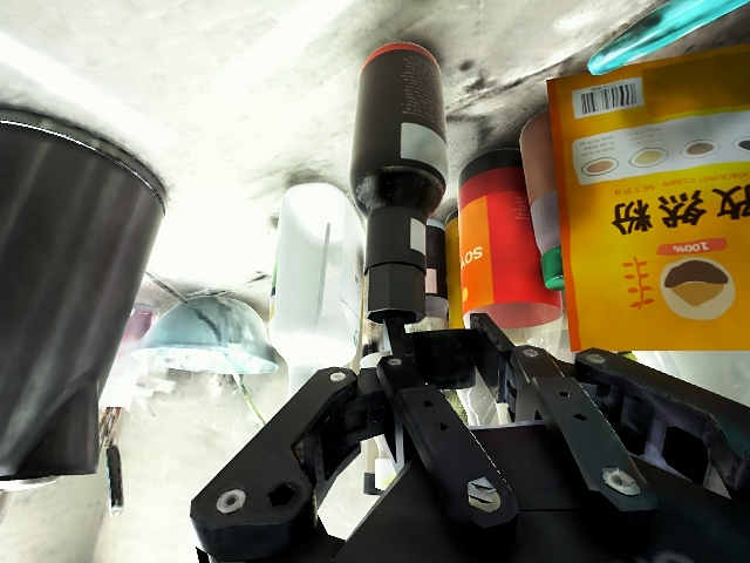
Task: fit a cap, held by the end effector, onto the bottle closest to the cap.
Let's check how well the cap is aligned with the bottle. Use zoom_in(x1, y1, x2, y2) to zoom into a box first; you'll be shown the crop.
zoom_in(360, 250, 570, 460)
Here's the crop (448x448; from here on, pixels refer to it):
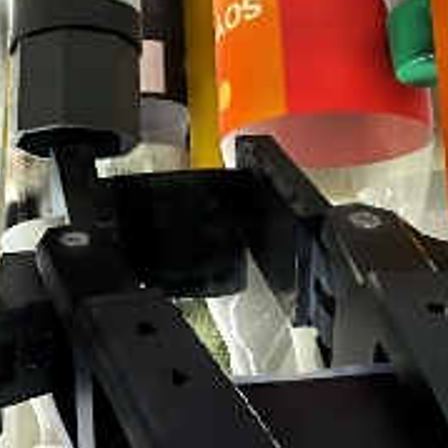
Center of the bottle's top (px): (73, 144)
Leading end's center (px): (157, 174)
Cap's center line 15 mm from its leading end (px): (165, 248)
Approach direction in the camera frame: [0.03, -0.93, 0.38]
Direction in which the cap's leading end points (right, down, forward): [-0.08, -0.98, 0.18]
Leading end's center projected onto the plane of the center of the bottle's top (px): (156, 145)
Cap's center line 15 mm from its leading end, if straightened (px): (159, 247)
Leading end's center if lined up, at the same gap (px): (73, 173)

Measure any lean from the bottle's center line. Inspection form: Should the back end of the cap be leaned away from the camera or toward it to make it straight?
The back end should be leaned 12° toward the camera.

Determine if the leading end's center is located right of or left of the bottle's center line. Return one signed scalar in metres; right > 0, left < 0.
+0.018

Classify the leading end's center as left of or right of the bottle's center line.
Right

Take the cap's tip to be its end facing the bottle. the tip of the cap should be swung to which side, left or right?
right
